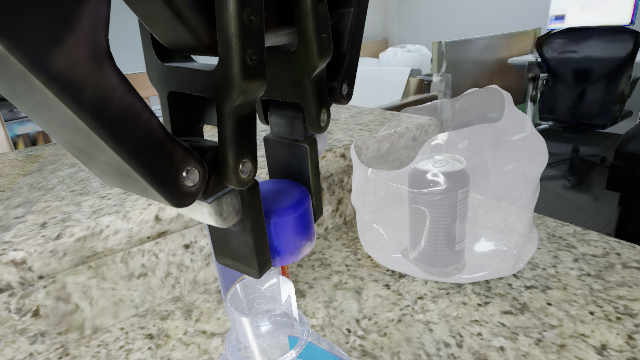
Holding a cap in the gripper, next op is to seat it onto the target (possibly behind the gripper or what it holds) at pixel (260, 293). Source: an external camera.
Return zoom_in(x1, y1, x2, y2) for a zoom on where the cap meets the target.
zoom_in(190, 120, 400, 330)
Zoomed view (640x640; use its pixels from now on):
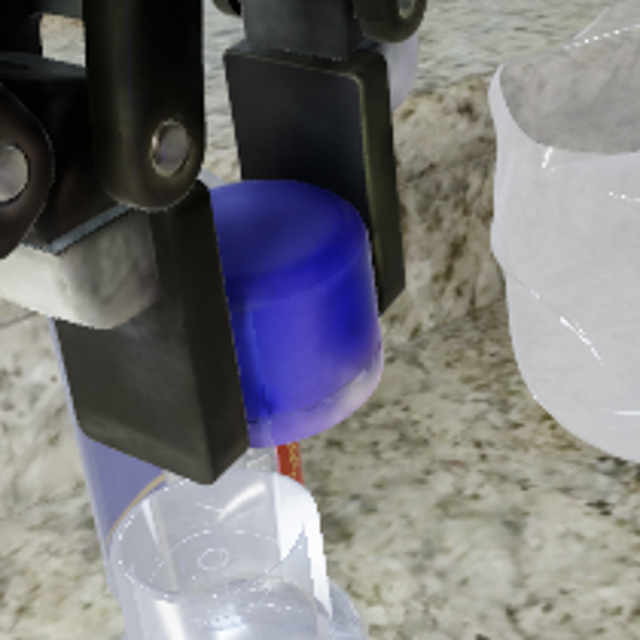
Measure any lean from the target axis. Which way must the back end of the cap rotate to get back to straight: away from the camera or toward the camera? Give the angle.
Away from the camera, 6°
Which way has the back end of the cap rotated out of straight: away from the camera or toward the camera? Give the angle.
Toward the camera, 6°
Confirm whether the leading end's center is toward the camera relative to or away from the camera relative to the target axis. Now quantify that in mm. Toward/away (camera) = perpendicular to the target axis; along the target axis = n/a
Away, 14.0 mm
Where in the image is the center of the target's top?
[214, 529]
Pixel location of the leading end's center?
[266, 370]
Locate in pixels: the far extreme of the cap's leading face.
[252, 306]
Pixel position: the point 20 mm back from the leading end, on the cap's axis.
[245, 239]
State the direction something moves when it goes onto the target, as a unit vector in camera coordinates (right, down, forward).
[0.09, 0.92, 0.37]
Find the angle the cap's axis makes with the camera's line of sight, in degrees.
53°
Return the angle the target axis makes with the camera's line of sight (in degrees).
53°
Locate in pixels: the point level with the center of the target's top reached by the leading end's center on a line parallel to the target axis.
[279, 448]
